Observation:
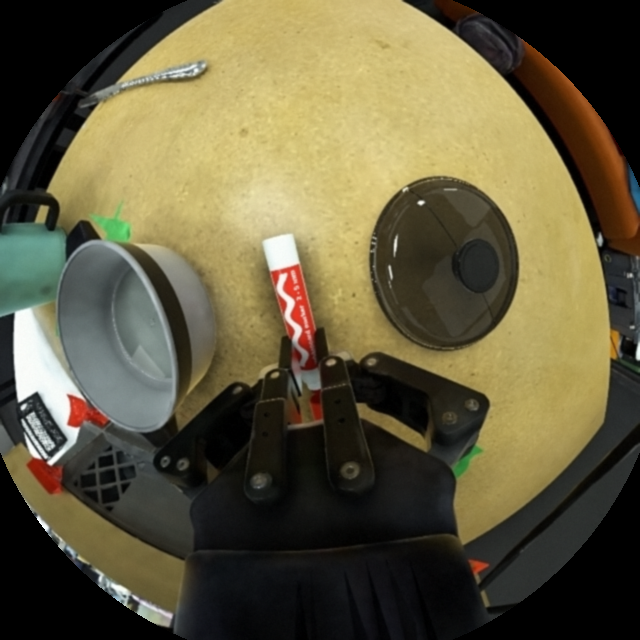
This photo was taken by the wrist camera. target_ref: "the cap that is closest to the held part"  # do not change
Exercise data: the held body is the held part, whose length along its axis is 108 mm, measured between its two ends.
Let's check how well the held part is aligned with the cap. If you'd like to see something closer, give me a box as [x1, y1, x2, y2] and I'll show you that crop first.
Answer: [260, 340, 360, 440]
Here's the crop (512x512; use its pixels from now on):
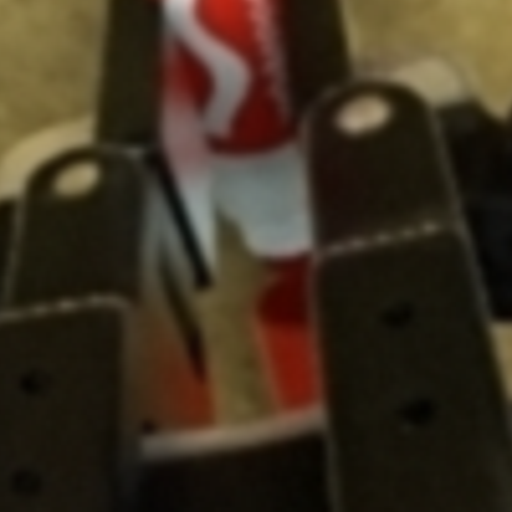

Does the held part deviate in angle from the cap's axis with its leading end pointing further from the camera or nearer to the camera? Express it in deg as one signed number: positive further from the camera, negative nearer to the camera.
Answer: 4

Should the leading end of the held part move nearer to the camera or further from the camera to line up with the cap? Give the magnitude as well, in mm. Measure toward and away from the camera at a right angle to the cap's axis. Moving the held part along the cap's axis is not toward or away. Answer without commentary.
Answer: 1.7 mm nearer

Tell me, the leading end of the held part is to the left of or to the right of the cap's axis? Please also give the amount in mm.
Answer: 0.1 mm left

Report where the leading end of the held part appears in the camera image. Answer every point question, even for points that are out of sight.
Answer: (307, 287)

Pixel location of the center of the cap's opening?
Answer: (310, 296)

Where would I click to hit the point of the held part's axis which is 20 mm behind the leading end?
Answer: (272, 166)

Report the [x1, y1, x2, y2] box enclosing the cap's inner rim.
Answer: [262, 269, 358, 324]

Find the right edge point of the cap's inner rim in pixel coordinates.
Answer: (358, 283)

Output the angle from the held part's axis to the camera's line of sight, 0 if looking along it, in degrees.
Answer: 54

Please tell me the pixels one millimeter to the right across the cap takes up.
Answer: 7.4

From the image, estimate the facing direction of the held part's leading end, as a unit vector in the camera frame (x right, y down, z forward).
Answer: [0.22, 0.92, 0.31]

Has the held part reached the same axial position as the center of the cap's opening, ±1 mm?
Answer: Yes

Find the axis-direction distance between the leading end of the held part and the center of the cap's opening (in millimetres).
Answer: 0.5

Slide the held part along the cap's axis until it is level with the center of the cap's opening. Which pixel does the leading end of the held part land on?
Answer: (308, 290)
